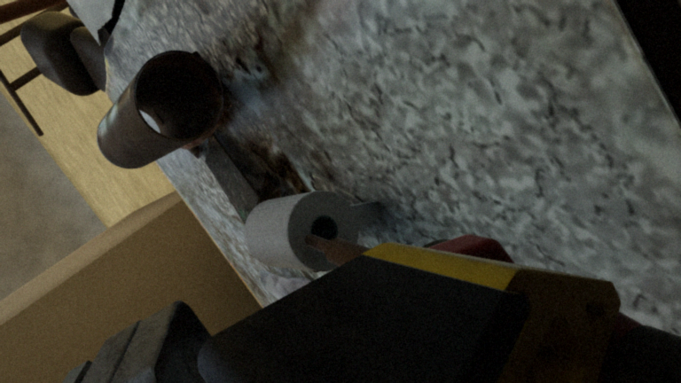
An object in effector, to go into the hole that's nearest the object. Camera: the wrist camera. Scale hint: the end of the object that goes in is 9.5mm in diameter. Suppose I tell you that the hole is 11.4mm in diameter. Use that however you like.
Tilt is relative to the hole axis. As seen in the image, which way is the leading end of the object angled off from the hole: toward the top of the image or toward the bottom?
top
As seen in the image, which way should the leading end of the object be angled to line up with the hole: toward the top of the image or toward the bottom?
bottom
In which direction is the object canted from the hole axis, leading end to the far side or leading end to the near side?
Far side
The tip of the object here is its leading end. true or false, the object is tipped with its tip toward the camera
false
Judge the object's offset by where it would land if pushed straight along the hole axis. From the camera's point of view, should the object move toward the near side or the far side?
Toward the far side.
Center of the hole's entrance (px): x=324, y=230
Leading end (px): x=304, y=237
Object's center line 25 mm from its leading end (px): x=329, y=247
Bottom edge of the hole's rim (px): x=324, y=244
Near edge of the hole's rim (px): x=312, y=230
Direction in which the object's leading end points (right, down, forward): [-0.43, -0.07, 0.90]
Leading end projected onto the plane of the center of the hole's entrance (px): x=303, y=237
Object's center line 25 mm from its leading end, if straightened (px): x=332, y=237
